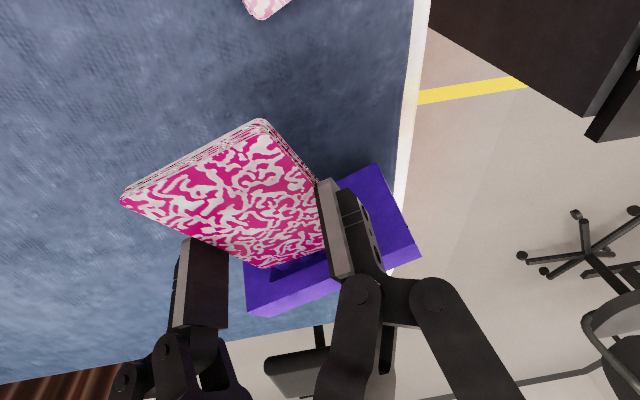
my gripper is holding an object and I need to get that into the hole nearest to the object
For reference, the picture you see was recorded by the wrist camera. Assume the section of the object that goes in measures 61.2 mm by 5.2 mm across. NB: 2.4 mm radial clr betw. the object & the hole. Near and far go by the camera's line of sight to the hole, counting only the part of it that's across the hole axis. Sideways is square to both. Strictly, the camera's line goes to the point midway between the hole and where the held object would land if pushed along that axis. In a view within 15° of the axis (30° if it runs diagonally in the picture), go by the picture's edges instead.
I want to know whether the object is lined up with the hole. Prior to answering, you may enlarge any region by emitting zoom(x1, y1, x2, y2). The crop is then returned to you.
zoom(120, 50, 470, 400)
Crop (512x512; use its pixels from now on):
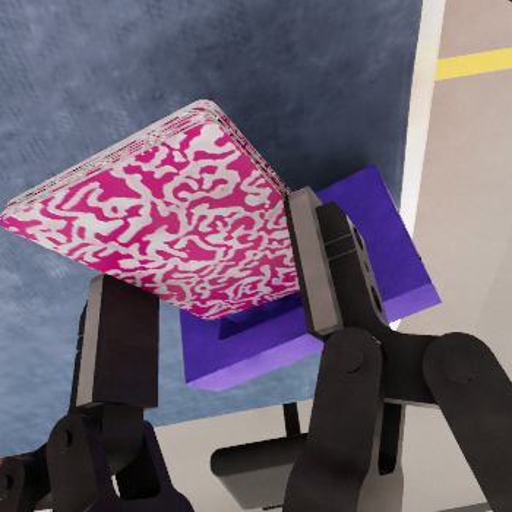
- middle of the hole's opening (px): (289, 299)
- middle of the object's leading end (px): (279, 292)
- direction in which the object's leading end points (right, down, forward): [0.42, 0.44, 0.79]
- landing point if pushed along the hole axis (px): (283, 295)
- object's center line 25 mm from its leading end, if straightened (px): (244, 269)
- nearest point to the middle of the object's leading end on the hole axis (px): (284, 296)
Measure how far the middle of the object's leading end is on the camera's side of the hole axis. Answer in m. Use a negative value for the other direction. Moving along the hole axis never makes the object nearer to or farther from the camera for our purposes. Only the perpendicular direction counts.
-0.0029
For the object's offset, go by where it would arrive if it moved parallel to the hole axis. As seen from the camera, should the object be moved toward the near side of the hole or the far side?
near
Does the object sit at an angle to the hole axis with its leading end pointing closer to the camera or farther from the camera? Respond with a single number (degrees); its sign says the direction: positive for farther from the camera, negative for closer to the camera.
1
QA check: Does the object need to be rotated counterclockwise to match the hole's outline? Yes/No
Yes
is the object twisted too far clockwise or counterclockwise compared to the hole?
clockwise
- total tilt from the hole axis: 1°
